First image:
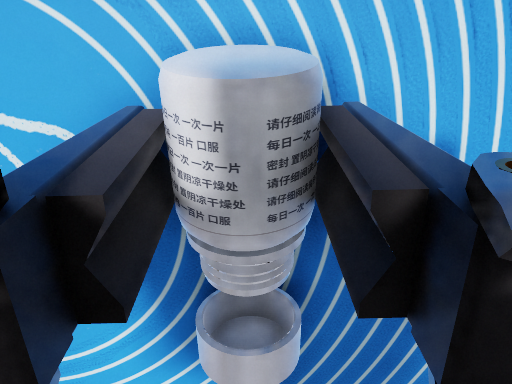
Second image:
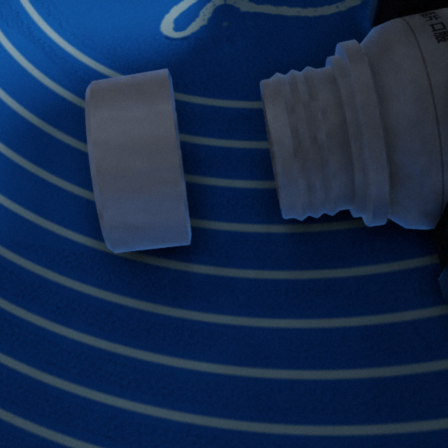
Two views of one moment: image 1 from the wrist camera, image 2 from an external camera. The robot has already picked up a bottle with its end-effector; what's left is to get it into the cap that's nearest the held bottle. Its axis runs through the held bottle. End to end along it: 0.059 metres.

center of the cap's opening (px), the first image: [248, 313]
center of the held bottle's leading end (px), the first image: [247, 266]
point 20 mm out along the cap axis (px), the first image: [246, 257]
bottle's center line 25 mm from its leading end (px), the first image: [245, 191]
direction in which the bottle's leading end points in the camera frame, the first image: [0.02, 0.87, 0.49]
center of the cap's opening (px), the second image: [181, 156]
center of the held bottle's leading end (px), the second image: [271, 150]
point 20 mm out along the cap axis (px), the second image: [296, 141]
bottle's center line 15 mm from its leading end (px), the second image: [359, 134]
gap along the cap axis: 15.8 mm
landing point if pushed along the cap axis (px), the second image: [182, 162]
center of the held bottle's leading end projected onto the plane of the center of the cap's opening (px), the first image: [248, 309]
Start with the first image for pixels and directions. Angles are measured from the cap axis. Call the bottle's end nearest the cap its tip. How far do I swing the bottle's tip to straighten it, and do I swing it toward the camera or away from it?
5°, toward the camera
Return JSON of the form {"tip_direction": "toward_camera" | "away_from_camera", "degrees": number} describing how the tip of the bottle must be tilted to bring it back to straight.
{"tip_direction": "toward_camera", "degrees": 5}
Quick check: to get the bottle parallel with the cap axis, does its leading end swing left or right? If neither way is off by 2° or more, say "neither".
neither
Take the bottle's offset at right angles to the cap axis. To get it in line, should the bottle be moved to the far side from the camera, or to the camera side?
To the camera side, 1.9 mm.
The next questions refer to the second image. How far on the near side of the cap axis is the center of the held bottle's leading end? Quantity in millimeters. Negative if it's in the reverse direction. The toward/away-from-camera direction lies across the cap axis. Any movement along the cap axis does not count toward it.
-1.6
